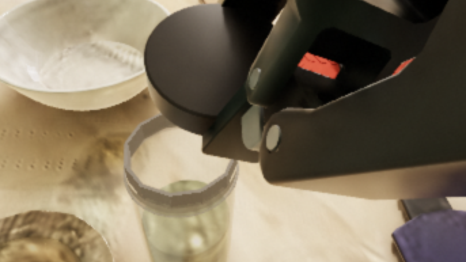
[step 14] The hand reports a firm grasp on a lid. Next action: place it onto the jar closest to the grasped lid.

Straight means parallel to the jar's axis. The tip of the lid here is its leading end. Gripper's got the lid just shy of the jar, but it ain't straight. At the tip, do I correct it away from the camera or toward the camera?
Toward

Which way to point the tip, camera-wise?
Toward the camera.

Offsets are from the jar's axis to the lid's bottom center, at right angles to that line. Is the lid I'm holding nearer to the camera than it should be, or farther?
It's farther than it should be.

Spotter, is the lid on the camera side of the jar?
No

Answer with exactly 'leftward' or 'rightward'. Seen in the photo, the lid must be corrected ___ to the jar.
leftward

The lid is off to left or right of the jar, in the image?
Right

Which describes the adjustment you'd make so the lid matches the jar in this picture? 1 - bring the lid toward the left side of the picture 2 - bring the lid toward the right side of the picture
1
